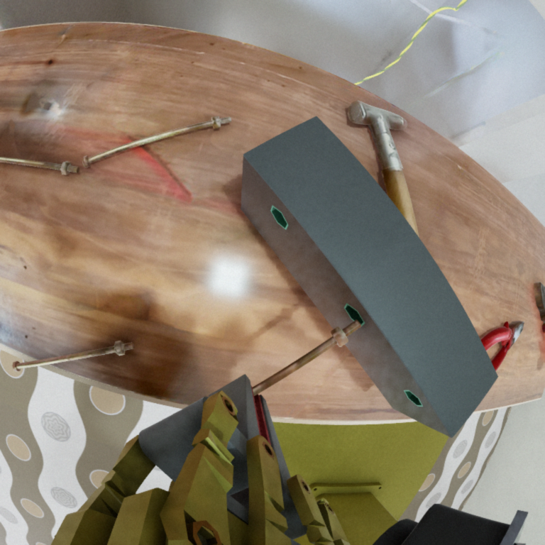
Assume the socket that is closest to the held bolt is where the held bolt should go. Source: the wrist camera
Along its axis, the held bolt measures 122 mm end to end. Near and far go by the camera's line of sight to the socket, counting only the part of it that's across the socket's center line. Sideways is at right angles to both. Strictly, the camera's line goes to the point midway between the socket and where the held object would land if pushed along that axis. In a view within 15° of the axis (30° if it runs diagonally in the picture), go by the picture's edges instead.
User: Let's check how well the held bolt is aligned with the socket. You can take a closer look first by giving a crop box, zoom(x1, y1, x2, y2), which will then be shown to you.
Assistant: zoom(290, 270, 410, 390)
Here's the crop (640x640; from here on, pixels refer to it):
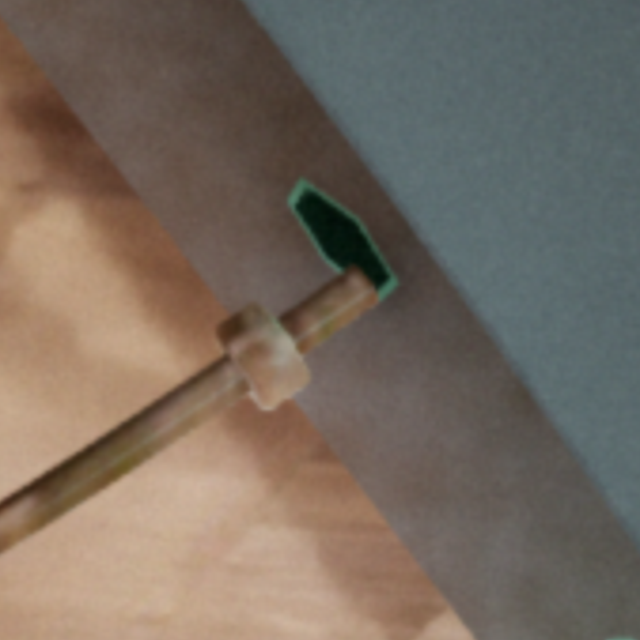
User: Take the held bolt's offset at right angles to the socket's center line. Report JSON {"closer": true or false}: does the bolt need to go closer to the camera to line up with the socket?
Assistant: {"closer": false}
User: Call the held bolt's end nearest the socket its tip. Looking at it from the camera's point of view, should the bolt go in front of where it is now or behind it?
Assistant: behind
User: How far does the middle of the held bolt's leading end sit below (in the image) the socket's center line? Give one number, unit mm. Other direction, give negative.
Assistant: 5
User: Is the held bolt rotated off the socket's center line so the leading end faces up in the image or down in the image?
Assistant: Down
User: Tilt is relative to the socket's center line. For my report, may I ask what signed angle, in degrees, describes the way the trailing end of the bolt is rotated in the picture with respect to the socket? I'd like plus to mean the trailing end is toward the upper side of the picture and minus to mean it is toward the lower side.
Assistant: +6°
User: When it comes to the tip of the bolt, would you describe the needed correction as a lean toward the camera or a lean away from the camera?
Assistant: Away
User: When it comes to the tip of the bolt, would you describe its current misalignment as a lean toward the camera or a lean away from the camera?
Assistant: Toward
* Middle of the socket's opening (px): [341, 241]
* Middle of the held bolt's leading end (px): [365, 283]
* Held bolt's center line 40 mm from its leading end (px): [16, 517]
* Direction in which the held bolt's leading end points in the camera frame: [0.84, -0.54, 0.07]
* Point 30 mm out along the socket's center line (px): [109, 439]
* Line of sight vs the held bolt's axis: 77 degrees
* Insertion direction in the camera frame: [0.78, -0.59, 0.19]
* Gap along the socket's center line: 2 mm
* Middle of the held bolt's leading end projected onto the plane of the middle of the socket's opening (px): [378, 271]
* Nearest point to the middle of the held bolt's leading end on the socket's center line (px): [328, 252]
